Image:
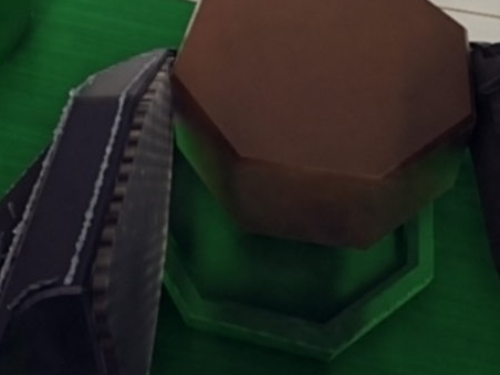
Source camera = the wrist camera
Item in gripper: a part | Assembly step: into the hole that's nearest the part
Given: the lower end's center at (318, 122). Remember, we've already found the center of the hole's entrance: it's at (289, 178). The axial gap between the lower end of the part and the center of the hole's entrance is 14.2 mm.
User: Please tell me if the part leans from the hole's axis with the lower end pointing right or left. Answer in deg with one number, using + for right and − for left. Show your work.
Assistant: Lower end at (318, 122)
10 mm back along its center line: (322, 83)
If it were straight, that would be at (333, 86)
The difference has a component of 11.2 px left
At about 6.31 px/mm, that's 11.2 / 6.31 = 1.8 mm
Its top leans asin(1.8 / 10) = 10° that way, so its lower end points right
Answer: 10

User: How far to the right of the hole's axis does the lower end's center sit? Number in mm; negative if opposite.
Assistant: 1.1

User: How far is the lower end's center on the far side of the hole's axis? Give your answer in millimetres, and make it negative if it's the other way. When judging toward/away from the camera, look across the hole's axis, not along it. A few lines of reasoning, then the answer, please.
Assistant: Lower end at (318, 122), hole at (289, 178)
Gap along the axis ≈ 14.2 mm
Pushed straight in, it lands at (300, 167)
Its miss has a component of 13.8 px to the far side
Scale that way ≈ 4.72 px/mm
Offset = 13.8 / 4.72 = 2.9 mm
Answer: 2.9

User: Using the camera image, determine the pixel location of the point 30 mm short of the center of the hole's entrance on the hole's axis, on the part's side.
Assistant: (330, 73)

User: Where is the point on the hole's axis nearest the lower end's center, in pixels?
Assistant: (307, 133)
